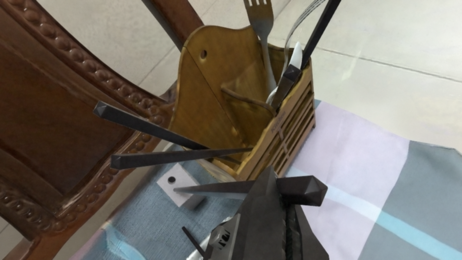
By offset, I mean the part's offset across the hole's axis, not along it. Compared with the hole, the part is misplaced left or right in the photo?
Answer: Right

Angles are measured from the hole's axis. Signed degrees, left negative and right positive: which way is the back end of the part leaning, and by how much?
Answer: +10°

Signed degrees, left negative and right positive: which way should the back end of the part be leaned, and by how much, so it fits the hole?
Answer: -10°

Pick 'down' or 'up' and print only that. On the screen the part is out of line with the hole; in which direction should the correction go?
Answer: up

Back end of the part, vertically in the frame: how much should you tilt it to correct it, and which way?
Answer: 7°, down

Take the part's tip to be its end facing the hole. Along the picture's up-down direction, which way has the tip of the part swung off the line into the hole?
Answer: Downward
